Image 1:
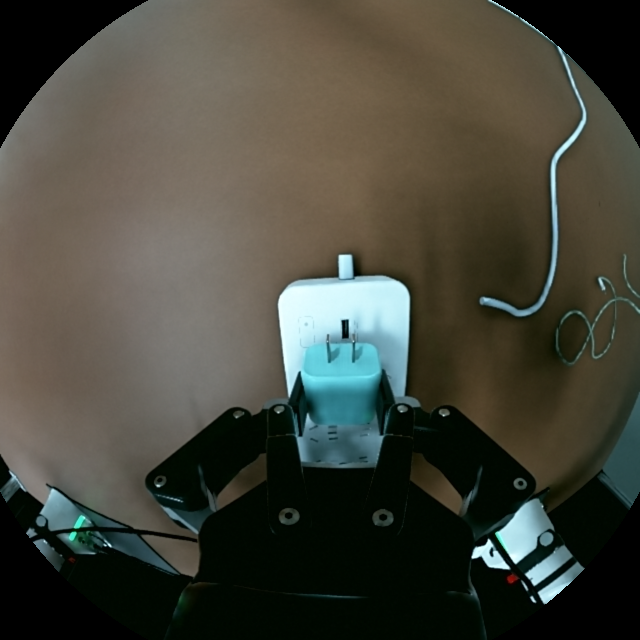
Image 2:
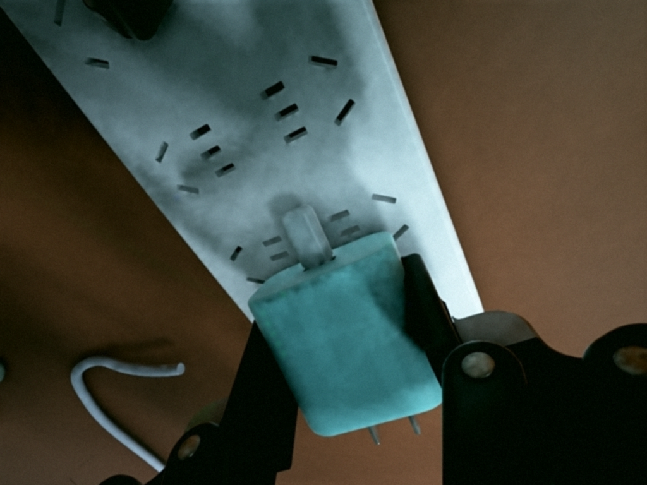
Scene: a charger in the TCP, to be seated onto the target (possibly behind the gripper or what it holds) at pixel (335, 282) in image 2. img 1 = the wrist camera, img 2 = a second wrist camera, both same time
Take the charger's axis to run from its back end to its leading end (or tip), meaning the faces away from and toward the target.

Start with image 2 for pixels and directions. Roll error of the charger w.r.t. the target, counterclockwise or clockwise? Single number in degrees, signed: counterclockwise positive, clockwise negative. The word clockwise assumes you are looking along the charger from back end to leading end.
0
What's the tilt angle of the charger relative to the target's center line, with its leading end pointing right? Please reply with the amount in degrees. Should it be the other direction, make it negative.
3
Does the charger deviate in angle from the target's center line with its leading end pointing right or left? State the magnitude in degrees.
3° right
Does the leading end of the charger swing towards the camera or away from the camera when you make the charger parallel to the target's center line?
towards
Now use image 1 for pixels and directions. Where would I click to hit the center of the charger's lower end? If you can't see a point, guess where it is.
(341, 368)
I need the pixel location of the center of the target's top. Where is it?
(349, 365)
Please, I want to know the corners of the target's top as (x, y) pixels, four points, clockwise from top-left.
(276, 288), (410, 280), (402, 421), (294, 433)
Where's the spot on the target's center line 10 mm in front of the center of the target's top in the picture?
(351, 371)
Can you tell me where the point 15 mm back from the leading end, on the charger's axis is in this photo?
(341, 386)
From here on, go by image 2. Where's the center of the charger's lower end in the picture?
(353, 308)
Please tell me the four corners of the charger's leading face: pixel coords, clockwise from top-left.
(280, 270), (377, 230), (428, 348), (332, 377)
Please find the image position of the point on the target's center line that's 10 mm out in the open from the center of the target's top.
(332, 302)
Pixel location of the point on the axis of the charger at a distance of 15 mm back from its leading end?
(349, 330)
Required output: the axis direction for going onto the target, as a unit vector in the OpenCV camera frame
[0.13, -0.56, 0.82]
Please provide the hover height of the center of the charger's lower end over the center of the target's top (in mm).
11.9
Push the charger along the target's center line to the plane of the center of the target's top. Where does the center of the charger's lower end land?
(355, 285)
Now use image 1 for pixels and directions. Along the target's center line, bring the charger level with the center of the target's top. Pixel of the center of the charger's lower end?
(339, 361)
